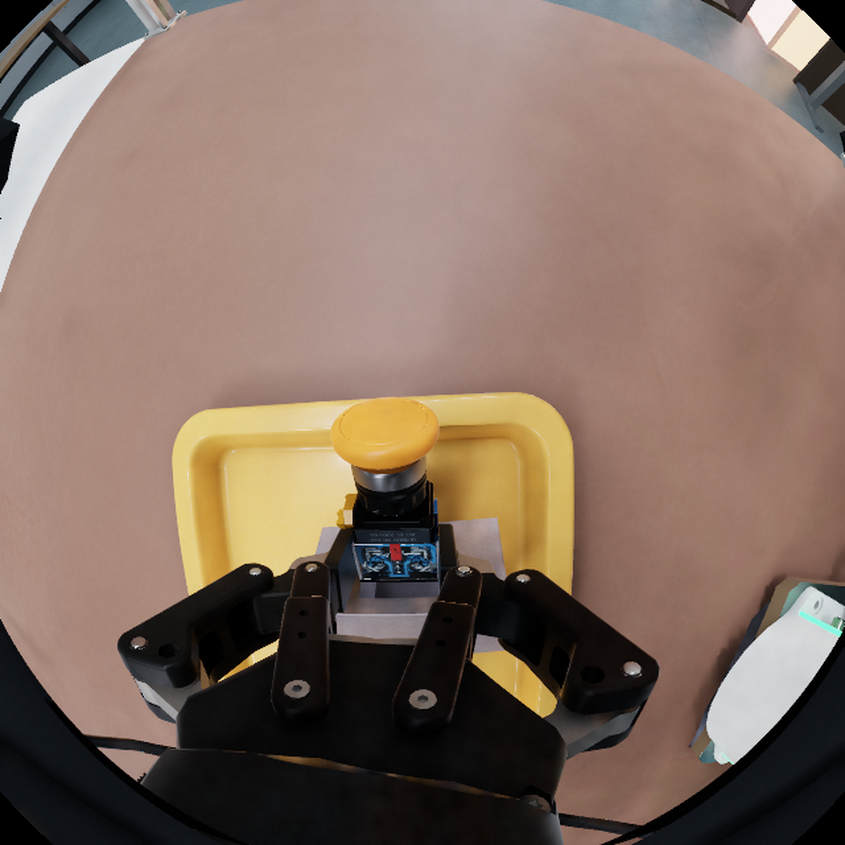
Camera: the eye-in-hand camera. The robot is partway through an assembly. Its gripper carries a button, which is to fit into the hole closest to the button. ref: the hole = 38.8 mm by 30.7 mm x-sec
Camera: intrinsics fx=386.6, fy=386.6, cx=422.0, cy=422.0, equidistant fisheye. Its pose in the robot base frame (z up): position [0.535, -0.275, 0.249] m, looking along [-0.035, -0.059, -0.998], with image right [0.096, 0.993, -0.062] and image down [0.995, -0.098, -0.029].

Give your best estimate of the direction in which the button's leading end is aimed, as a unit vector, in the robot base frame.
[0.83, -0.07, -0.55]
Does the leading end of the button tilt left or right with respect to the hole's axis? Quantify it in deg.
Left, 4°
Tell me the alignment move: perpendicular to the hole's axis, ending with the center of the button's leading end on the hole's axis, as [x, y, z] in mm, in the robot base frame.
[2.5, 0.1, 3.7]
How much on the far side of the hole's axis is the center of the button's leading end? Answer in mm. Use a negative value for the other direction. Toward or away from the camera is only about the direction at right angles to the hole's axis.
4.3
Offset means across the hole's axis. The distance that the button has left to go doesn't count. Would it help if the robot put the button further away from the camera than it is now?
No
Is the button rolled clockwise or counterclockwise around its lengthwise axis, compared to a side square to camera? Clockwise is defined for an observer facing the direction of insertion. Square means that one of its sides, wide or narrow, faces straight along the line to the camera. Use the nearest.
Clockwise
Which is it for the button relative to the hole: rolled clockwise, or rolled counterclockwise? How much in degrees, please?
Counterclockwise, 1°
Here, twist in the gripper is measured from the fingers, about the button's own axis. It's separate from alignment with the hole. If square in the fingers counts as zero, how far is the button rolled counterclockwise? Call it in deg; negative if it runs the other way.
1
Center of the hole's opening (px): x=402, y=571
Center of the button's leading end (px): x=401, y=558
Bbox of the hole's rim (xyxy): [358, 544, 443, 598]
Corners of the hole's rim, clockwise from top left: x=366, y=547, x=442, y=544, x=443, y=596, x=358, y=598
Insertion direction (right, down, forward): [0.11, 0.84, 0.53]
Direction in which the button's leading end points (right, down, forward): [0.05, 0.85, 0.52]
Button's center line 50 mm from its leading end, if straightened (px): x=381, y=480
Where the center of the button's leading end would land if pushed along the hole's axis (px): x=402, y=563
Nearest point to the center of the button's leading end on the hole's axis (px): x=401, y=566
